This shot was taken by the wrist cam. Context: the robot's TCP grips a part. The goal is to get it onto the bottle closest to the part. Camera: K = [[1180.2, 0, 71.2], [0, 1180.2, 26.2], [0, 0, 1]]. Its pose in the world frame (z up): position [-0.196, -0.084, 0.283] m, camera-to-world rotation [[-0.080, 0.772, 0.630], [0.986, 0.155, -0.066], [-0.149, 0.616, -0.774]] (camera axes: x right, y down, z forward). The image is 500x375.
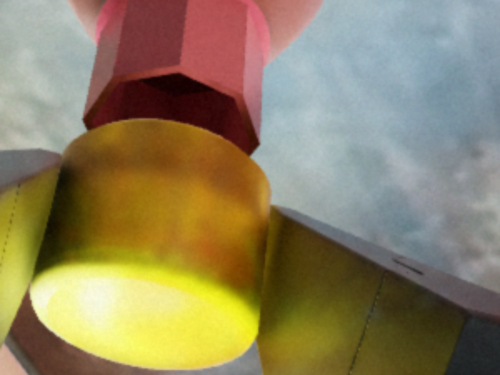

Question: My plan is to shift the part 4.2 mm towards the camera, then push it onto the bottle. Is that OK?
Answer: No. Tilt the part's back end 2.2° right and 12.2° towards the camera, pivoting on its leading end. Then make that move, and guide it straight on.

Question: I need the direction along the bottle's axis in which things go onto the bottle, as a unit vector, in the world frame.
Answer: [0.00, 0.00, -1.00]

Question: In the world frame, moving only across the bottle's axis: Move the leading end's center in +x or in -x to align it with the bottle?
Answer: -x

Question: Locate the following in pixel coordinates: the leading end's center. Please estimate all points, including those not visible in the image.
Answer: [165, 173]

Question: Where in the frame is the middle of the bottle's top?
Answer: [170, 132]

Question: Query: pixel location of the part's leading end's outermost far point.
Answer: [160, 225]

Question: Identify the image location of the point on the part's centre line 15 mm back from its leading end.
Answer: [151, 256]

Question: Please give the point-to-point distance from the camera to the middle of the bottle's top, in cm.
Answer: 19.2 cm

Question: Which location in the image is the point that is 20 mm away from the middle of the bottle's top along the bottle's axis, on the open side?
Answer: [159, 224]

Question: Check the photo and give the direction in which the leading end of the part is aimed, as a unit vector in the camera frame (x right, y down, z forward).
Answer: [0.19, -0.76, 0.62]

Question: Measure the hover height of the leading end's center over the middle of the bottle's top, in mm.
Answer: 5.3

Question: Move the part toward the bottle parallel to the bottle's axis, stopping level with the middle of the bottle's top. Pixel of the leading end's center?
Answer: [168, 150]

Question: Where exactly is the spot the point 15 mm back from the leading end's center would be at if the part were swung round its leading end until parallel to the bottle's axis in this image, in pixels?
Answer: [156, 244]
